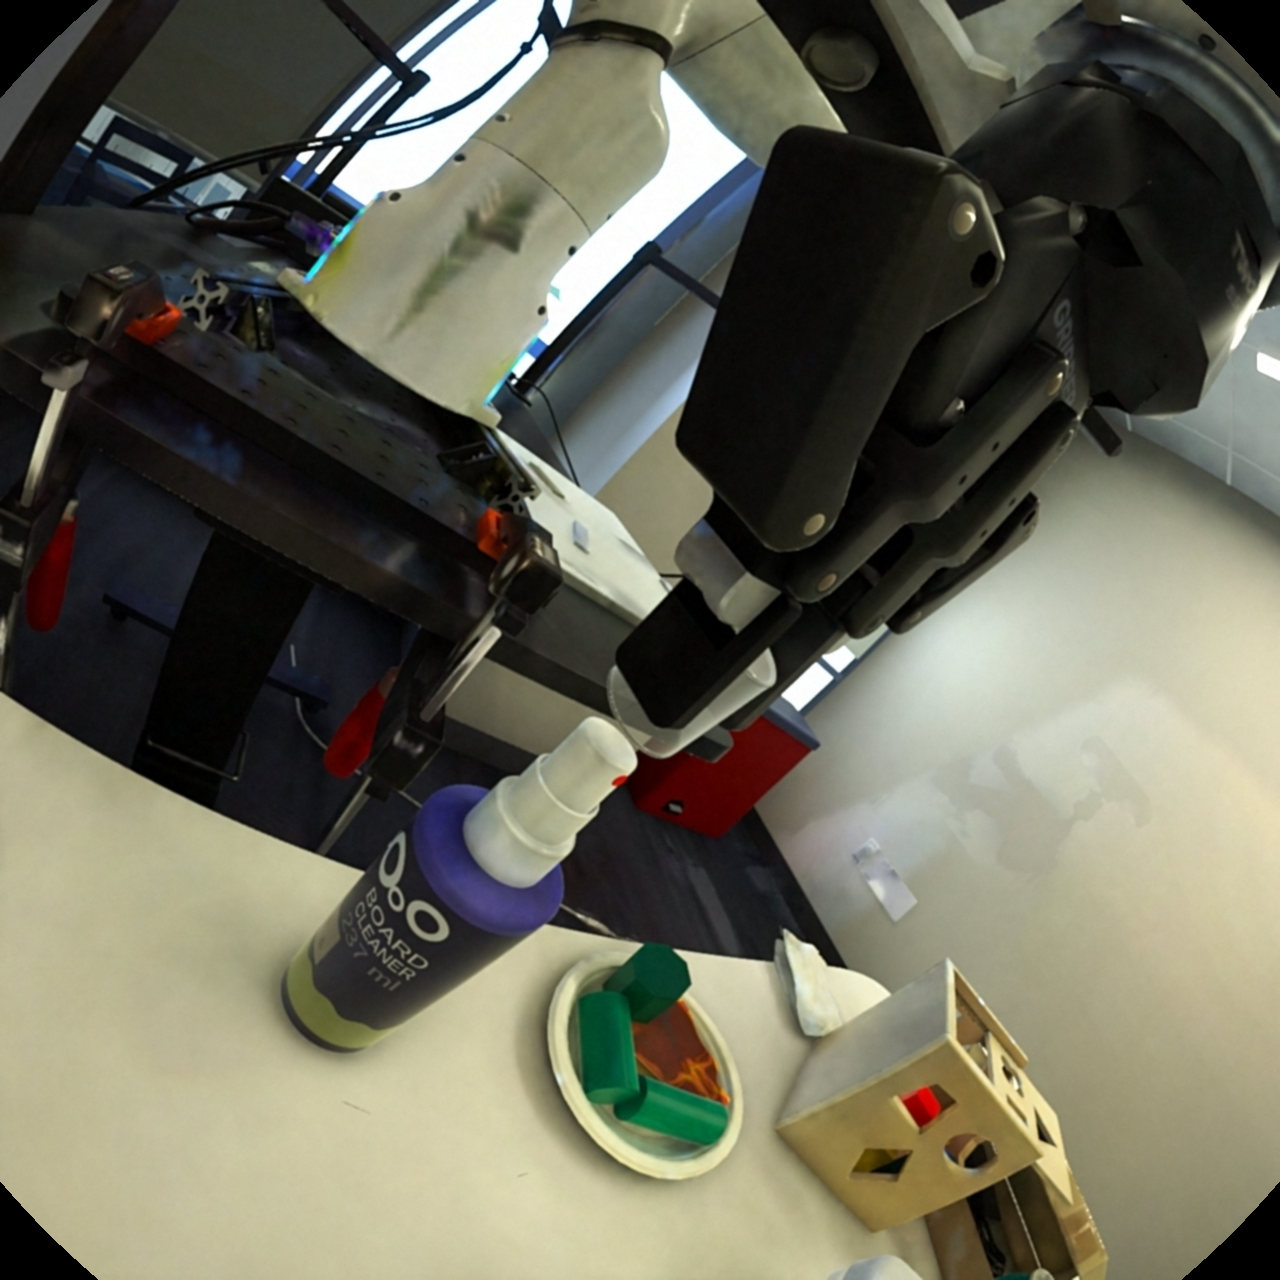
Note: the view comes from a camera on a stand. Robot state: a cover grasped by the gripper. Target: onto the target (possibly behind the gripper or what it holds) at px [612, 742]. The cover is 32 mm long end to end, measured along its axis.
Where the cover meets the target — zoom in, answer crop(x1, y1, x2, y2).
crop(550, 610, 730, 790)
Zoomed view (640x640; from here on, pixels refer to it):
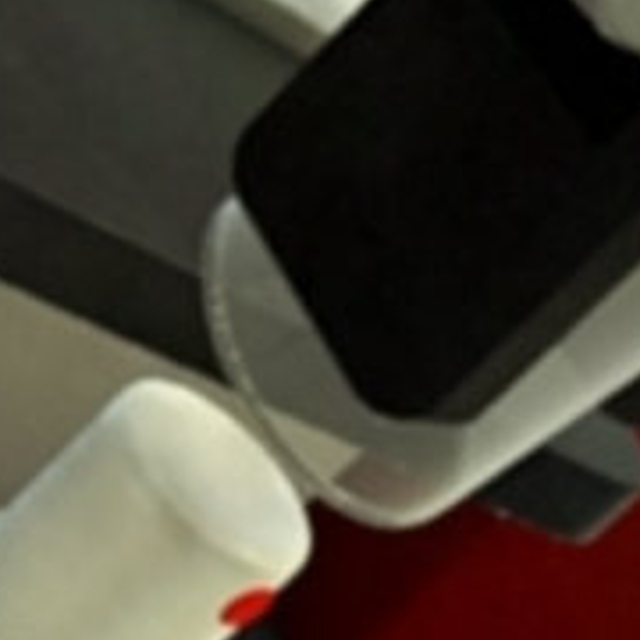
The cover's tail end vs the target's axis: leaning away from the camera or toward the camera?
Toward
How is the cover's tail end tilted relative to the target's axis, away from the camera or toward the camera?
Toward
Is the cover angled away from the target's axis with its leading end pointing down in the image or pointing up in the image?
Up
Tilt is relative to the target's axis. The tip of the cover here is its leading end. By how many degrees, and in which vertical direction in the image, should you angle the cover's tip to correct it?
12° down
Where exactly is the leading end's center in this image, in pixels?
(338, 351)
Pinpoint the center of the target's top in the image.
(222, 469)
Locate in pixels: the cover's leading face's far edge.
(413, 290)
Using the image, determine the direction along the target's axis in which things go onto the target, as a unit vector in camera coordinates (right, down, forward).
[-0.67, 0.70, 0.26]
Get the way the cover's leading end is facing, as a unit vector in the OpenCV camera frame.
[-0.73, 0.48, 0.49]
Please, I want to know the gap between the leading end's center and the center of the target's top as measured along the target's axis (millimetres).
13 mm
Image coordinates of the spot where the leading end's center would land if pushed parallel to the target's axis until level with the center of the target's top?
(212, 474)
